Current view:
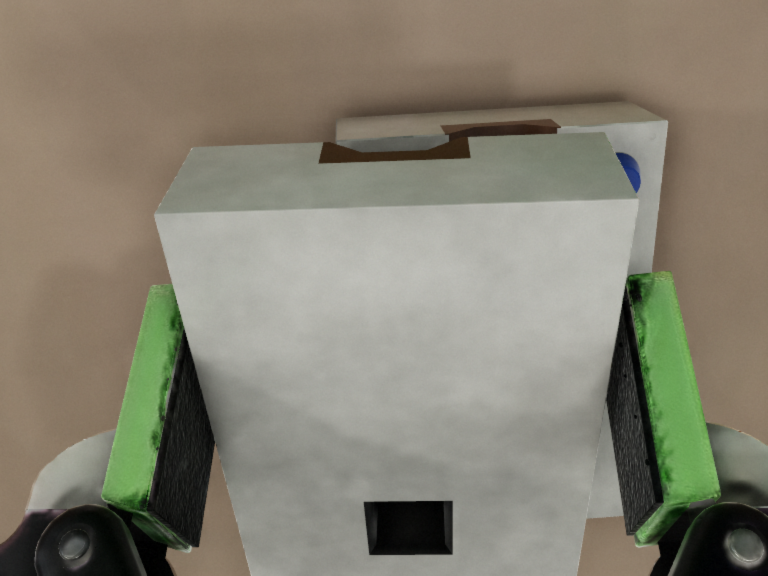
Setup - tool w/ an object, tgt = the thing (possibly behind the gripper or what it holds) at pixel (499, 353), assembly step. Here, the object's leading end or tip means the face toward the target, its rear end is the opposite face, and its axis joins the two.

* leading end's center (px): (406, 372)
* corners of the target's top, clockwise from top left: (333, 138), (671, 118), (626, 517), (363, 537)
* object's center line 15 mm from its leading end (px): (405, 428)
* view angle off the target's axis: 31°
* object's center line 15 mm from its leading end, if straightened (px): (413, 415)
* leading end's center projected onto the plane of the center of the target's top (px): (400, 333)

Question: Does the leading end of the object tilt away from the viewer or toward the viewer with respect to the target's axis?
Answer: toward

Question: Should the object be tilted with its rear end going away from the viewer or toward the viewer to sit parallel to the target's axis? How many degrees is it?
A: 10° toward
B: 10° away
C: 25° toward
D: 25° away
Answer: A

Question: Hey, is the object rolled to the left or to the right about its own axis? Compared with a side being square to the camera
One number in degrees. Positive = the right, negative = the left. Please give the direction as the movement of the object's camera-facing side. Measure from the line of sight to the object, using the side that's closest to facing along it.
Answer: -3

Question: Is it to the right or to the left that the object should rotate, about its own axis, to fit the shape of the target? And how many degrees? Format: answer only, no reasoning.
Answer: 0°

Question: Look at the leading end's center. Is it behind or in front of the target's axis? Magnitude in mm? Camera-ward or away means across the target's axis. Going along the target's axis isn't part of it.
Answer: 11.6 mm in front

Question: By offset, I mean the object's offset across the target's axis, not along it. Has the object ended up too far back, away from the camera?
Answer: No

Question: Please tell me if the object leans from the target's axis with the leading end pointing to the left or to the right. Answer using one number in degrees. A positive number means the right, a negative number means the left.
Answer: +8
